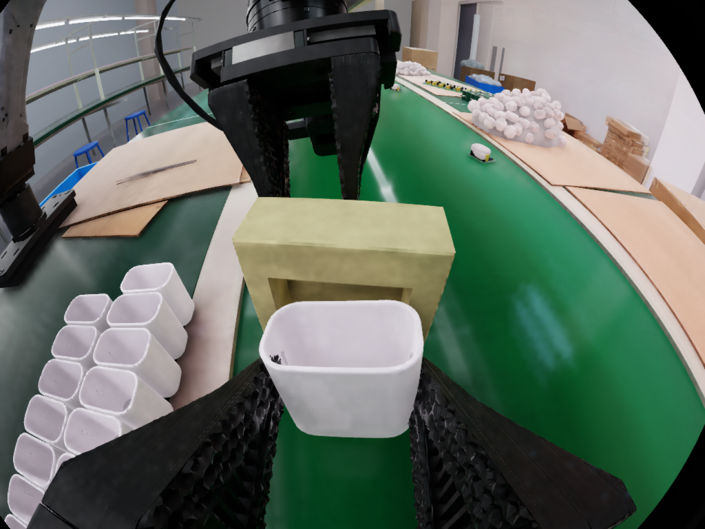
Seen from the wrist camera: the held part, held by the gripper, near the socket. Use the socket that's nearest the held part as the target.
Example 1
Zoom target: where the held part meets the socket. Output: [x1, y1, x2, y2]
[190, 160, 500, 470]
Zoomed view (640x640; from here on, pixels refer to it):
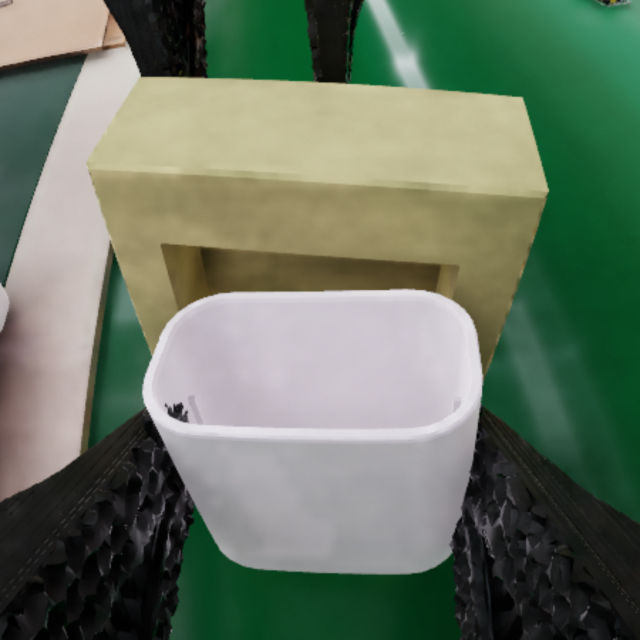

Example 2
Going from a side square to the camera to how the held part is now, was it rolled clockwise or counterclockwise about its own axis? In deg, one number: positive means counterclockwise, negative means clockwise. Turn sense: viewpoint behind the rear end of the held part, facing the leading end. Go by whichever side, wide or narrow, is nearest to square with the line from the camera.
9.0

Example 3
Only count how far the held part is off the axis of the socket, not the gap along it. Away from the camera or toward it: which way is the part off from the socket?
away

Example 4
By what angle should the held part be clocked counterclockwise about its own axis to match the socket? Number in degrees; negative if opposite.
-6.5

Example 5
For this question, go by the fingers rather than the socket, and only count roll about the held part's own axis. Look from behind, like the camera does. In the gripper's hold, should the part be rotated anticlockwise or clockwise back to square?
It should be rotated clockwise by 7.2 degrees.

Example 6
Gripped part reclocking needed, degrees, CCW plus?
-7.2°

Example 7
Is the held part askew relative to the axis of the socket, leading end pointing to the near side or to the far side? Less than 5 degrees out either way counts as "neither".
Far side

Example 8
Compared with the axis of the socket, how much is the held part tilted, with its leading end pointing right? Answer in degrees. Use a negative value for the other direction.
0.0

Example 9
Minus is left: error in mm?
5 mm

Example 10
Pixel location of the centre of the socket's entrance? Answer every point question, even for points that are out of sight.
(309, 339)

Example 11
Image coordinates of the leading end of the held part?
(332, 382)

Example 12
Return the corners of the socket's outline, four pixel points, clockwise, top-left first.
(159, 243), (460, 265), (424, 408), (201, 388)

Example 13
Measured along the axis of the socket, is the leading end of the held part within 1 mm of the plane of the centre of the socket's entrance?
No

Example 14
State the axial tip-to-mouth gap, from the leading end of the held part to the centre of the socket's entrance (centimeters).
0.8 cm

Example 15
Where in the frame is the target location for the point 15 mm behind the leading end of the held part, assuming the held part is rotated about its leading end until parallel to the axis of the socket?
(323, 461)

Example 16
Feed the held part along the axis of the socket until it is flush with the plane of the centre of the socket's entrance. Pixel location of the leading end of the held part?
(336, 345)
